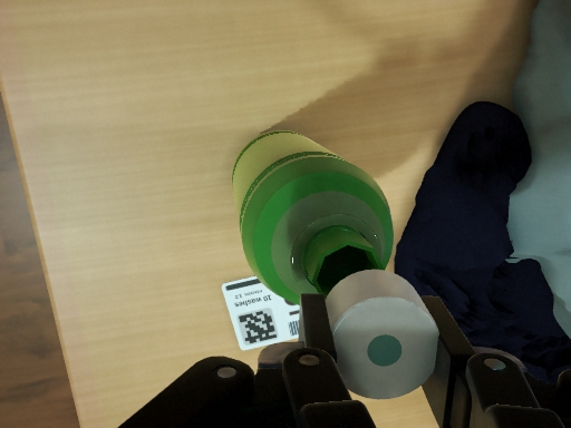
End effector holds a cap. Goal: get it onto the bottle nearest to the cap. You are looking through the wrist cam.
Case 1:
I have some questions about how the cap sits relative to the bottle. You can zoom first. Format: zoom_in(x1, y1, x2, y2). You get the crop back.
zoom_in(300, 220, 490, 410)
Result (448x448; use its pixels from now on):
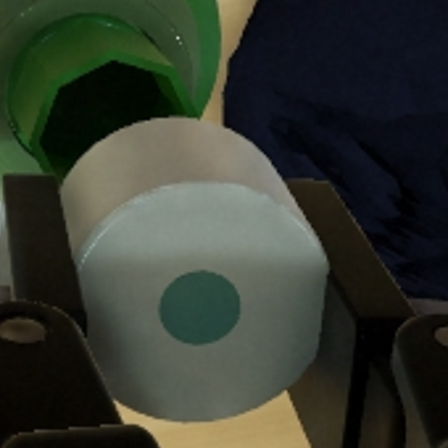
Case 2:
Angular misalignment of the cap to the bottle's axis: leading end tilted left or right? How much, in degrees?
Right, 6°
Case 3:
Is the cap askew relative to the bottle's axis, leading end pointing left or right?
Right
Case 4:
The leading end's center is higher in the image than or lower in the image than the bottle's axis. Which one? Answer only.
Lower
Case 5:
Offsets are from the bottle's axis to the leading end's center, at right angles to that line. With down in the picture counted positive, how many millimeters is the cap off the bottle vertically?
4.9 mm
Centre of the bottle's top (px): [116, 134]
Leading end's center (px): [169, 226]
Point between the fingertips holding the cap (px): [158, 247]
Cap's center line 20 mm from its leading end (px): [198, 305]
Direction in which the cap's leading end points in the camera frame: [-0.02, -0.26, 0.96]
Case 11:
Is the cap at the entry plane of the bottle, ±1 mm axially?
No
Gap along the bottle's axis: 21.2 mm
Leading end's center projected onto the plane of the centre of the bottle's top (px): [128, 167]
